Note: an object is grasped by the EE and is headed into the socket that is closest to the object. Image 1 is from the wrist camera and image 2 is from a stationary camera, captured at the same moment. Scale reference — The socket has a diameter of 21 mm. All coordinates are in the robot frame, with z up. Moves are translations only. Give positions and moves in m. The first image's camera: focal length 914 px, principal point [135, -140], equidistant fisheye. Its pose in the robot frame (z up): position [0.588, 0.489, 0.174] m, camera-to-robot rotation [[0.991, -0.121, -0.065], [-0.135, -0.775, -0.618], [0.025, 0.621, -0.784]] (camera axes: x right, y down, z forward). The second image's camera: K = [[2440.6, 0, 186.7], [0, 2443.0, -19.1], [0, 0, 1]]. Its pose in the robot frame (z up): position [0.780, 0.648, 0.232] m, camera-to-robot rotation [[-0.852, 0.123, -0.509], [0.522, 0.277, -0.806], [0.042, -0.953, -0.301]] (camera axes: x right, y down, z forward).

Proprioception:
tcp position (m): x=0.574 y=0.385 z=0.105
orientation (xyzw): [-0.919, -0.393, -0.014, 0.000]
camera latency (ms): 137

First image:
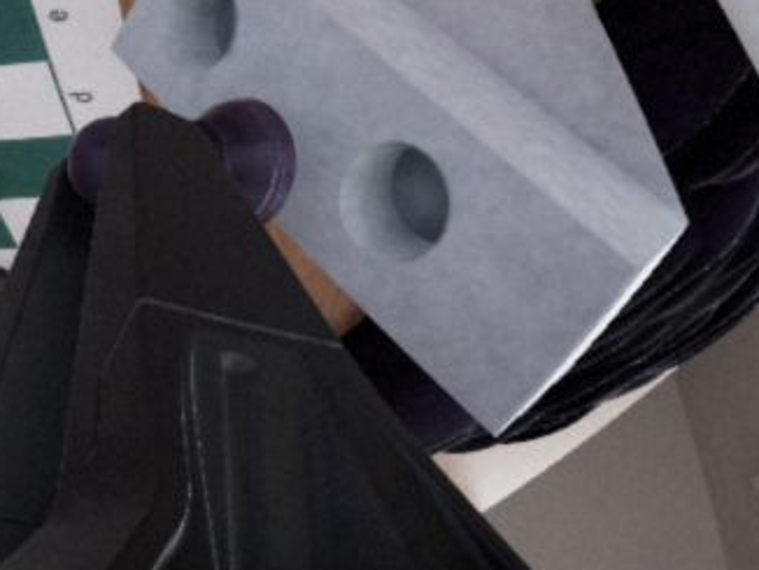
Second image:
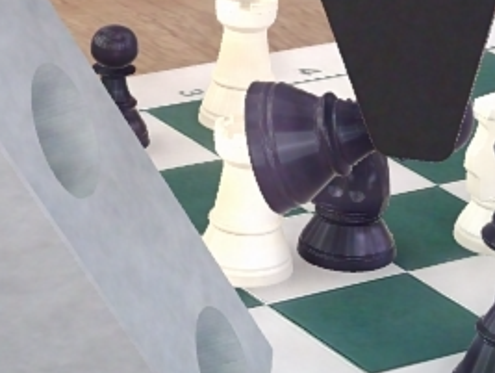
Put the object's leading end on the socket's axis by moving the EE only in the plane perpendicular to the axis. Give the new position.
x=0.581 y=0.384 z=0.117
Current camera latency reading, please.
137 ms
